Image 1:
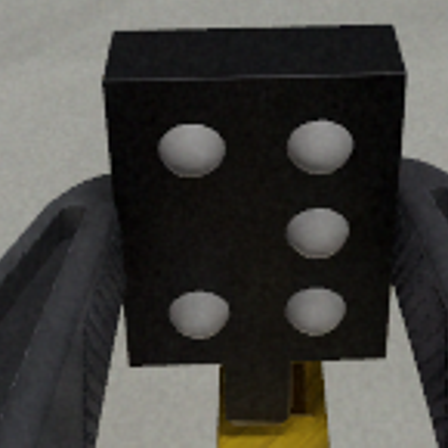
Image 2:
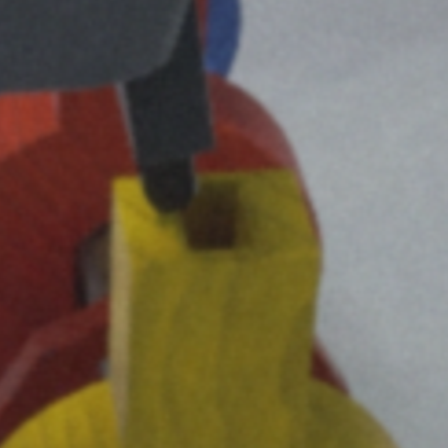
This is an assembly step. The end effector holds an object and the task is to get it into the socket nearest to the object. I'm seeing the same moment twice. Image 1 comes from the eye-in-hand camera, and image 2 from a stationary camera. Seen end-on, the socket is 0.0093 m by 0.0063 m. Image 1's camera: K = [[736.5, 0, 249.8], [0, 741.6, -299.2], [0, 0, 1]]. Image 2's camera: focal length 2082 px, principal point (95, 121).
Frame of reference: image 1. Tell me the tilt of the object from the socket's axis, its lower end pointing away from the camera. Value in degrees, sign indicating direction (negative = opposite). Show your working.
Lower end at (257, 411)
50 mm back along its center line: (254, 103)
If it were straight, that would be at (249, 52)
The difference has a component of 47.0 px closer to the camera
At about 6.11 px/mm, that's 47.0 / 6.11 = 7.7 mm
Its rear end leans asin(7.7 / 50) = 9° that way, so its lower end points farther from the camera
Answer: 9

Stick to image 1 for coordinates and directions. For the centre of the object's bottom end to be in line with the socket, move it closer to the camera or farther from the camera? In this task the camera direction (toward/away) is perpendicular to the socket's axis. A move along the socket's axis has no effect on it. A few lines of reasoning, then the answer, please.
Image 1: lower end at (257, 411), socket at (271, 382)
Image 2: lower end at (168, 194), socket at (215, 214)
Let g be the gap along the axis, d the offset away from image 1's camera, and s the offset to the right in image 1
s ≈ -1.9 mm
In image 1 it looks -2.6 mm out along the axis: 0.61 g + 0.79 d + 0.01 s = -2.6
In image 2 it looks -4.5 mm across the axis (right is positive): 0.98 d + 0.2 s = -4.5
Solving: g = 1.2 mm, d = -4.2 mm
Answer: farther

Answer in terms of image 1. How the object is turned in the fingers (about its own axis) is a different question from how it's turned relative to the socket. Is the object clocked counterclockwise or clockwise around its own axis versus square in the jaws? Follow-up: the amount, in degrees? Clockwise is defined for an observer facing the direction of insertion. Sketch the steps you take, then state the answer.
Across its lower end, its midline runs from (230, 412) to (285, 410)
Square in the fingers, that would run from (230, 412) to (285, 410)
So it's rolled about 0°
Answer: 0°

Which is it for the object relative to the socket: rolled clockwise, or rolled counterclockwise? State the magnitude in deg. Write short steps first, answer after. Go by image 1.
Across its lower end, its midline runs from (230, 412) to (285, 410)
Matched to the socket, that would run from (230, 411) to (285, 410)
So it's rolled about 1° counterclockwise
Answer: 1° counterclockwise

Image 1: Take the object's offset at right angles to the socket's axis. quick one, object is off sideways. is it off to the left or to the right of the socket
to the left
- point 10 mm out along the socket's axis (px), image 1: (270, 318)
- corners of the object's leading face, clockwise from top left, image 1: (230, 392), (284, 391), (286, 430), (230, 431)
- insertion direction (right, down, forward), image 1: [0.02, 0.99, 0.17]
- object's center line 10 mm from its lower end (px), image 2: (155, 110)
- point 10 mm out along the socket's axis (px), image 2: (219, 127)
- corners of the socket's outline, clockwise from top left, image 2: (170, 185), (242, 181), (261, 243), (186, 248)
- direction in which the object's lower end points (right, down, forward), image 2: [0.14, 0.81, 0.58]
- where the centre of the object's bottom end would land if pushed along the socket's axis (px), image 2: (168, 205)
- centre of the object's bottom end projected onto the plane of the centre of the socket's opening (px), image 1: (257, 419)

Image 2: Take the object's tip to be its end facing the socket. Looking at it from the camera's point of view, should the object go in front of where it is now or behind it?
front
